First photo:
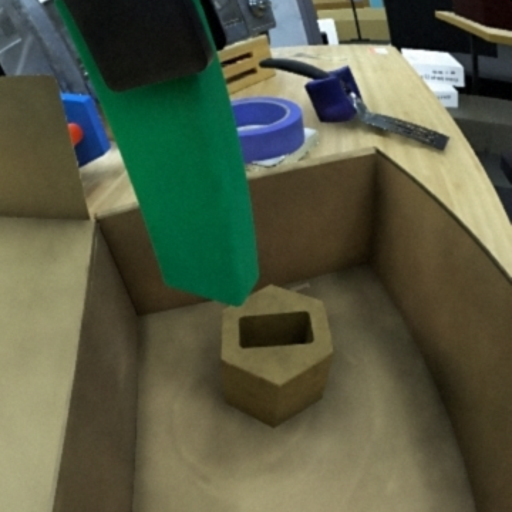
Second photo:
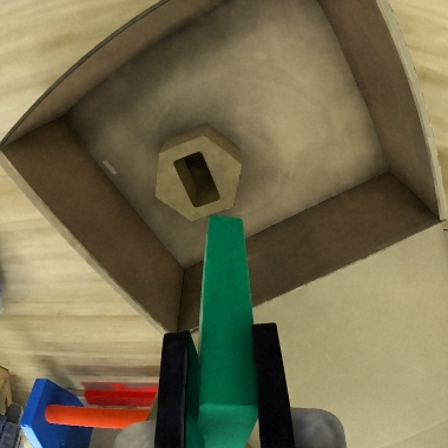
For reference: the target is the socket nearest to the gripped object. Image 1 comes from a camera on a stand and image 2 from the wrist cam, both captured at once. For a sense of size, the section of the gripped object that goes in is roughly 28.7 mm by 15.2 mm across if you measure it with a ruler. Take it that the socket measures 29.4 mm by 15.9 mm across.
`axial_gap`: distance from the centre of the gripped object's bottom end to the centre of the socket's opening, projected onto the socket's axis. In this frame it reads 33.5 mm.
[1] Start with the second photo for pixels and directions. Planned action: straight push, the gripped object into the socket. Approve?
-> No. Twist the gripped object 28° counterclockwise, as seen from its tail end. Move the gripped object 0.0145 m left and 0.0168 m to the near side. Then guide it straight in.
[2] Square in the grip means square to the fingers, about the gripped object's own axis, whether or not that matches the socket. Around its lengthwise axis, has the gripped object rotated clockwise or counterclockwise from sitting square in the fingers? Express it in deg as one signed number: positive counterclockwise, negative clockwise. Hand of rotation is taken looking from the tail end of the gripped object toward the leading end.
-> -15
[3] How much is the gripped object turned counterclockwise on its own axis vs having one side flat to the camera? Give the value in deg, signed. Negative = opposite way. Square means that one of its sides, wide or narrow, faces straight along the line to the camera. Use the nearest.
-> -7
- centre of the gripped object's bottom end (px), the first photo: (211, 280)
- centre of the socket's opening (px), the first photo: (275, 329)
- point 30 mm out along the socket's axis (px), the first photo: (275, 269)
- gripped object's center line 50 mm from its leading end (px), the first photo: (173, 130)
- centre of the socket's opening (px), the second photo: (197, 180)
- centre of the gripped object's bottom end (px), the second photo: (222, 243)
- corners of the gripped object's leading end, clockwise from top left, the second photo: (209, 214), (243, 218), (234, 269), (203, 266)
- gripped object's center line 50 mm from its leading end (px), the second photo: (222, 323)
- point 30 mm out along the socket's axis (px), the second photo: (192, 205)
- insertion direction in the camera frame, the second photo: [-0.06, -0.63, 0.77]
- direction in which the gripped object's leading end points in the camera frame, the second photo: [-0.05, -0.64, 0.77]
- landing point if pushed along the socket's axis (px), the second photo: (222, 210)
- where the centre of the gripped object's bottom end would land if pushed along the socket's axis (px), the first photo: (221, 345)
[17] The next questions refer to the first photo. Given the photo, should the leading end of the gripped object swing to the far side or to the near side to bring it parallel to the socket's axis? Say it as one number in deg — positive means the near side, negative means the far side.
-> 0
